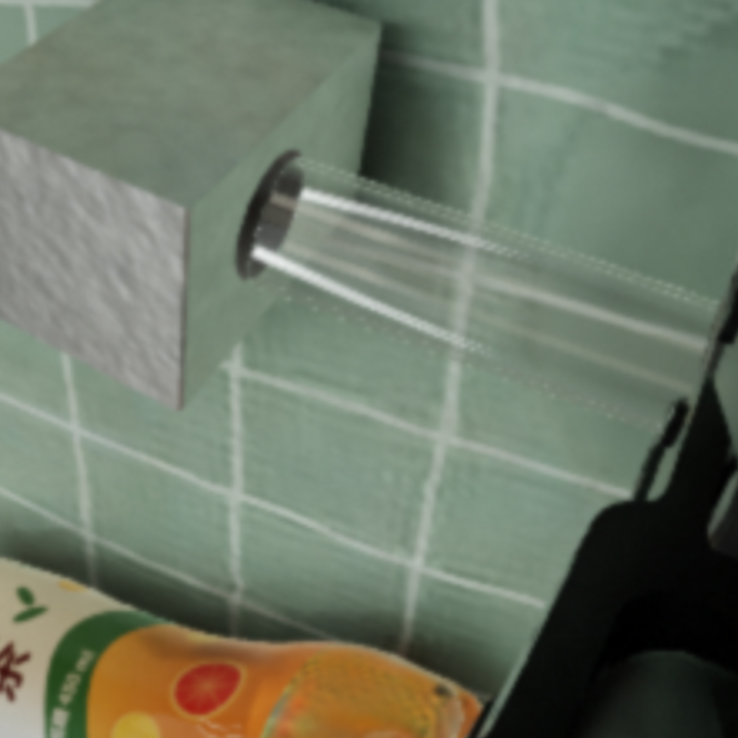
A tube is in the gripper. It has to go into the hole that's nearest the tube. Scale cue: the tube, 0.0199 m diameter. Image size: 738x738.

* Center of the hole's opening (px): [270, 215]
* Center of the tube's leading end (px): [276, 221]
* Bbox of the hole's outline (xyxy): [235, 149, 303, 279]
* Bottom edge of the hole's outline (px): [244, 280]
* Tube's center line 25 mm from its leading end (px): [437, 279]
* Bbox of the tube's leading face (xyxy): [247, 156, 302, 285]
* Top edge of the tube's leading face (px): [299, 156]
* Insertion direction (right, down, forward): [-0.87, -0.35, 0.36]
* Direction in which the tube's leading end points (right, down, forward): [-0.91, -0.32, 0.27]
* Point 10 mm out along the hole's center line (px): [330, 239]
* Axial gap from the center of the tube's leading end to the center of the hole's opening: 2.0 mm
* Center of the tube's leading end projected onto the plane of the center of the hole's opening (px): [264, 216]
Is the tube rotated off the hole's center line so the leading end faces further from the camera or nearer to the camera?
Nearer
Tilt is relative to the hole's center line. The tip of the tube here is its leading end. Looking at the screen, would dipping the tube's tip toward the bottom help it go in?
No
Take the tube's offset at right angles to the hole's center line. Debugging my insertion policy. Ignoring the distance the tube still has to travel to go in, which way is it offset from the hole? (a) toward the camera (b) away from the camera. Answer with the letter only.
a
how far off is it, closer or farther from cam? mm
closer, 2.6 mm
